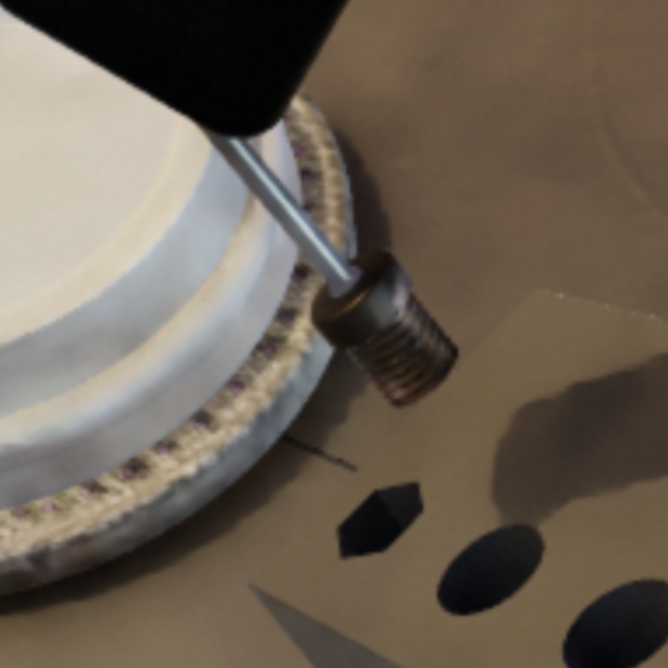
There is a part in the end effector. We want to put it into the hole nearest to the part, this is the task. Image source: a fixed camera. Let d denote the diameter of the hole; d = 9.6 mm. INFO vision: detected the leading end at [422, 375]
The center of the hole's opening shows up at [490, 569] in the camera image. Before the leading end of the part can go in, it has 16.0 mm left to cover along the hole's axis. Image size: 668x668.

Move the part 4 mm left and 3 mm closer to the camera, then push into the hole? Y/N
No. Tilt the part's rear end 4° right and 4° closer to the camera, pivoting on its leading end. Then make that move, and guide it straight in.
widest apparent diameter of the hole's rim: 123 px
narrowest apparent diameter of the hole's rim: 66 px
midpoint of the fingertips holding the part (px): [141, 18]
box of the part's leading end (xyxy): [388, 343, 458, 407]
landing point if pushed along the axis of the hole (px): [524, 522]
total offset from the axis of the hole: 5 mm
